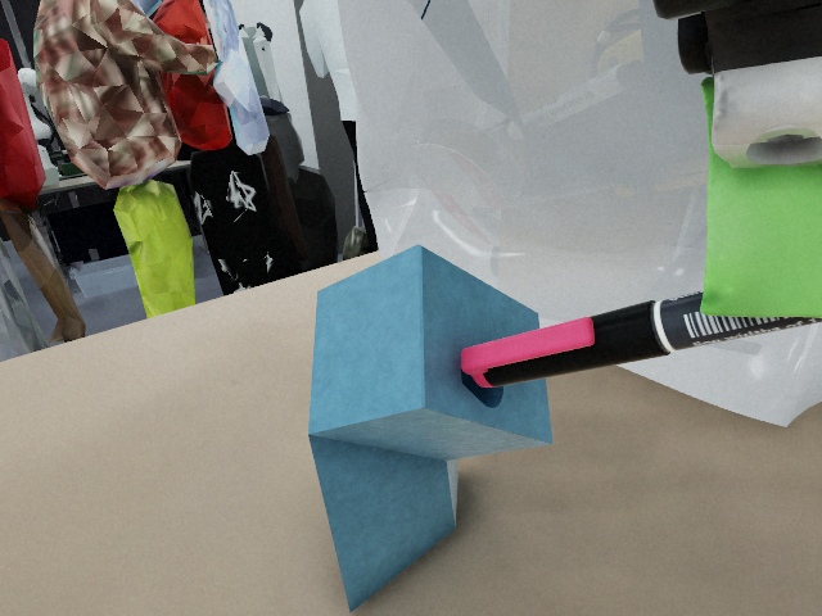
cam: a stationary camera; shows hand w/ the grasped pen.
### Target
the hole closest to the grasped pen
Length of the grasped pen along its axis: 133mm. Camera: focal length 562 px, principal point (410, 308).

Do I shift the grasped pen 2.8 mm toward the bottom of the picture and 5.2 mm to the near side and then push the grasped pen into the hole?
Not yet. That move goes the wrong way. Swing the grasped pen's tail end 2 deg to the far side, pivoting on its leading end. Move the grasped pen 2.8 mm toward the bottom of the picture and 5.2 mm to the far side. Then guide it straight in.
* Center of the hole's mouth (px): (483, 376)
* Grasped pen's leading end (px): (477, 366)
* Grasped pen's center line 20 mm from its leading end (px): (548, 350)
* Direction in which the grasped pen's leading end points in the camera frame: [-0.73, 0.25, 0.64]
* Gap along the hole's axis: 2.3 mm
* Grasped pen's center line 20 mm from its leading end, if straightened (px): (549, 347)
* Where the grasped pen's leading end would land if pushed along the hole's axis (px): (469, 368)
